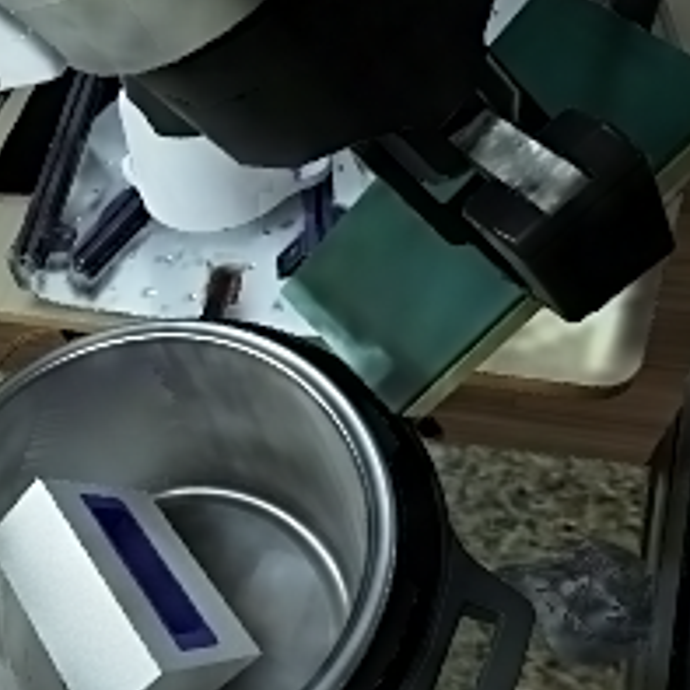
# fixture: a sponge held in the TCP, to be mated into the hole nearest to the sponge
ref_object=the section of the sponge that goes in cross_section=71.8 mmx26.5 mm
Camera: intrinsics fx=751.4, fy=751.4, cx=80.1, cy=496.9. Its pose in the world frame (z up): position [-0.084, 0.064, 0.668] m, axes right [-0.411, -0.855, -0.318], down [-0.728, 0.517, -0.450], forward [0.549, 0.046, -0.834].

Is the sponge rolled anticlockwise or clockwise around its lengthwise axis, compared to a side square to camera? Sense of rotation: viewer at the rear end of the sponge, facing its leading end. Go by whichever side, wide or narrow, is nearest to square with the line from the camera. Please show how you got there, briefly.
Across its leading end, its midline runs from (292, 297) to (407, 419)
Square to the camera, that would run from (279, 295) to (416, 416)
So it's rolled about 25° clockwise
So: clockwise
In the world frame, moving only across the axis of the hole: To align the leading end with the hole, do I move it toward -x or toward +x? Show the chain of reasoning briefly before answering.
Move toward the bottom of the picture ≈ 4.7 mm, along [-0.87, -0.24, -0.44]
Move further from the camera ≈ -1.4 mm, along [0.50, -0.41, -0.76]
x: 4.7 × -0.87 + -1.4 × 0.5 = -4.8 mm
So: -x
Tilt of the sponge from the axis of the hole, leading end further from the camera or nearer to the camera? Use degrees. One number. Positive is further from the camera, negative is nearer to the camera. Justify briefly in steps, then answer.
If it were straight, the sponge would be seen about 85° from end-on
It's seen about 80° from end-on
Its rear end leans 85 - 80 = 5° nearer to the camera, so its leading end points further from the camera
So: 5
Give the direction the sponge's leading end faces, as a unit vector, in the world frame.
[0.03, 0.84, -0.55]
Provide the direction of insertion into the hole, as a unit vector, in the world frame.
[0.00, 0.88, -0.48]
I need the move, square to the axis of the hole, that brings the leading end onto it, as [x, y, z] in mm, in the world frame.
[-4.8, -0.5, -0.9]
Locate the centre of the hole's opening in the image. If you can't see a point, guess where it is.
(148, 567)
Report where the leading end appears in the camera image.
(346, 355)
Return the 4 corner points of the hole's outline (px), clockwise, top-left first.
(90, 506), (125, 509), (208, 630), (174, 634)
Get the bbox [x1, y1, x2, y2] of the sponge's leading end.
[277, 291, 420, 422]
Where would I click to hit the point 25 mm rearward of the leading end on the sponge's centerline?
(395, 304)
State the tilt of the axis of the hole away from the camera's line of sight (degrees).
64 degrees
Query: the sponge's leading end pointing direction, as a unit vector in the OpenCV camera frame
[-0.55, 0.66, 0.51]
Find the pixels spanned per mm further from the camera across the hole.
1.0
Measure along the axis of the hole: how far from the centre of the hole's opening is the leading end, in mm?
126.6 mm
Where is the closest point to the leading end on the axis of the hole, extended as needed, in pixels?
(355, 363)
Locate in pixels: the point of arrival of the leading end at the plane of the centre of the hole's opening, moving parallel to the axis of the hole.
(142, 559)
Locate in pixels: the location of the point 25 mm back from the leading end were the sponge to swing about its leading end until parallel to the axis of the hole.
(396, 305)
